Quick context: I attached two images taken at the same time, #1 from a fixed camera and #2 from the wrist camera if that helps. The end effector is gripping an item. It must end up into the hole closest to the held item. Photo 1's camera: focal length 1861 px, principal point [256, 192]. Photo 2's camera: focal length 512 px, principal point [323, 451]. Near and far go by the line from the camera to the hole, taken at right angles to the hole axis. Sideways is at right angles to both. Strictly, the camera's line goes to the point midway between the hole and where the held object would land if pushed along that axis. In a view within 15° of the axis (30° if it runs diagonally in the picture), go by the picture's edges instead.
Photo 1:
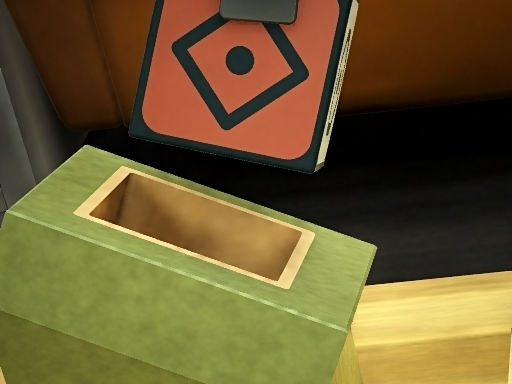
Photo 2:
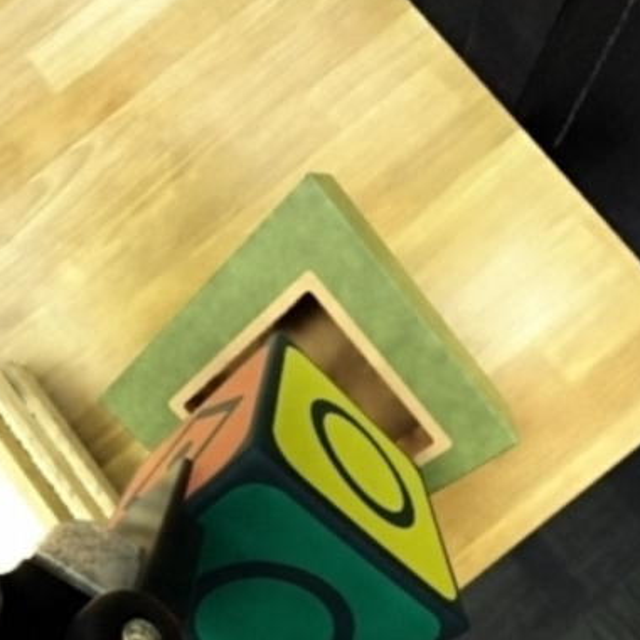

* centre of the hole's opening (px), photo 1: [200, 223]
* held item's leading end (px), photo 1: [229, 153]
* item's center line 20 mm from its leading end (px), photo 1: [243, 85]
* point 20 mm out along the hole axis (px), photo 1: [220, 161]
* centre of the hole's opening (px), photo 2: [303, 423]
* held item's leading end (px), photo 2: [282, 465]
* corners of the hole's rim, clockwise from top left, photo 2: [181, 406], [308, 288], [436, 442], [300, 529]
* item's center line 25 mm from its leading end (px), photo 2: [276, 524]
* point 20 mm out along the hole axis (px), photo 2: [285, 453]
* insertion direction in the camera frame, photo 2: [0.21, -0.45, 0.87]
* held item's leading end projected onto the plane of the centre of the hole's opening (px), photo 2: [303, 430]
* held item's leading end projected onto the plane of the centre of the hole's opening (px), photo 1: [206, 224]
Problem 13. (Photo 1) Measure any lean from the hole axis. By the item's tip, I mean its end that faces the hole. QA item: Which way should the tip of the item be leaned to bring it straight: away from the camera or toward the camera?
The tip should be leaned 12° away from the camera.
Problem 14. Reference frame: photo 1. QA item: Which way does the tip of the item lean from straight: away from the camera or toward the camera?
The tip leans 12° toward the camera.
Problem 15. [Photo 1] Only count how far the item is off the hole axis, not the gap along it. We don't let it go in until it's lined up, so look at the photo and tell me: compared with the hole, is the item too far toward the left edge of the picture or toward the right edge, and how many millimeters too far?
Toward the right edge, 1.8 mm
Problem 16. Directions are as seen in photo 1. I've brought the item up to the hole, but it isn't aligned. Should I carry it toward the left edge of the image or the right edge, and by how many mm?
The left edge, 1.8 mm
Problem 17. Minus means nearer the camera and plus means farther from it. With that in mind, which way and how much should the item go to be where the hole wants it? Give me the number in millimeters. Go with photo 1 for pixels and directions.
-1.5 mm
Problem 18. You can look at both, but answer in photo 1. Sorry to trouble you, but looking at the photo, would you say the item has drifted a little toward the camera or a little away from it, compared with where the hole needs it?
away
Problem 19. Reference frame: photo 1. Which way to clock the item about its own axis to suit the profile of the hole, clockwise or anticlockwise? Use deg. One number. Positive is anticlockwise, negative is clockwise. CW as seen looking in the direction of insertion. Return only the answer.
-1
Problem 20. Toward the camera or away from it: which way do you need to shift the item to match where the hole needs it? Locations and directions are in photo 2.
Toward
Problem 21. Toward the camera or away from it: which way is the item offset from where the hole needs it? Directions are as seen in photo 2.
Away
